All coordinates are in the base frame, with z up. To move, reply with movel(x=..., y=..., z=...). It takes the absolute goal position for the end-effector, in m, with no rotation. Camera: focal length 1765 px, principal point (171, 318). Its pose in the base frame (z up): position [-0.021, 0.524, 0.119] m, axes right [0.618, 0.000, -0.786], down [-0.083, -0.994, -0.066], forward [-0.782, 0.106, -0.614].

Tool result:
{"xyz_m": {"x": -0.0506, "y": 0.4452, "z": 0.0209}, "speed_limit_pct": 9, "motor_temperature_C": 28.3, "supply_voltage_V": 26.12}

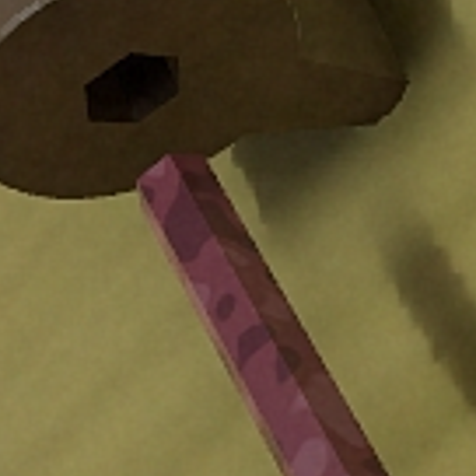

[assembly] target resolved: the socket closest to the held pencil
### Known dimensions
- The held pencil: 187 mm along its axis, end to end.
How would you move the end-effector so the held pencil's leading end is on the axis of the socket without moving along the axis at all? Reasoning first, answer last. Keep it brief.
Now at {"x": -0.0506, "y": 0.4452, "z": 0.0209}
Move by {"x": 0.0013, "y": 0.0008, "z": 0.0019}
x: -0.0506 + 0.0013 = -0.0493
y: 0.4452 + 0.0008 = 0.4460
z: 0.0209 + 0.0019 = 0.0228
Answer: movel(x=-0.0493, y=0.4460, z=0.0228)
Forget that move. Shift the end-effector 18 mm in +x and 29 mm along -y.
movel(x=-0.0326, y=0.4162, z=0.0209)
